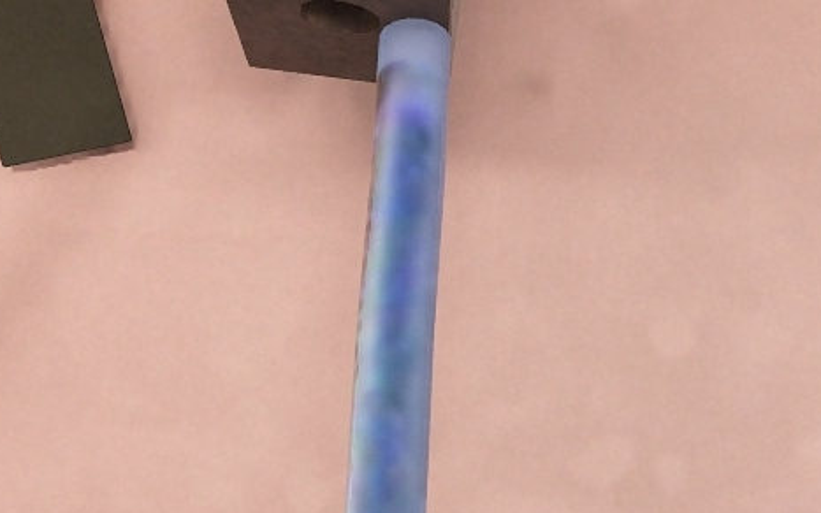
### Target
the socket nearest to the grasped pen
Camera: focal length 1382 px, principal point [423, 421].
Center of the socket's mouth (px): [339, 17]
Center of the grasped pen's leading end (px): [415, 40]
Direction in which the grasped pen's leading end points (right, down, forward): [0.04, -0.94, 0.35]
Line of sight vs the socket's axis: 68 deg
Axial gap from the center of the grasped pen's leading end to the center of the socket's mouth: 1.2 mm
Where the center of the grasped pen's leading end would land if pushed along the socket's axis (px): [416, 29]
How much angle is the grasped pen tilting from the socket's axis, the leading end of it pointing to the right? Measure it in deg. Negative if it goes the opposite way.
-4
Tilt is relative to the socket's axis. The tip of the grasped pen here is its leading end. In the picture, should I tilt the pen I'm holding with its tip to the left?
No
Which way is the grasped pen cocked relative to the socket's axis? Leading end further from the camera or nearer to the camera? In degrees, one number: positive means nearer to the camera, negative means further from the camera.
-14
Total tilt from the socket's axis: 15 deg
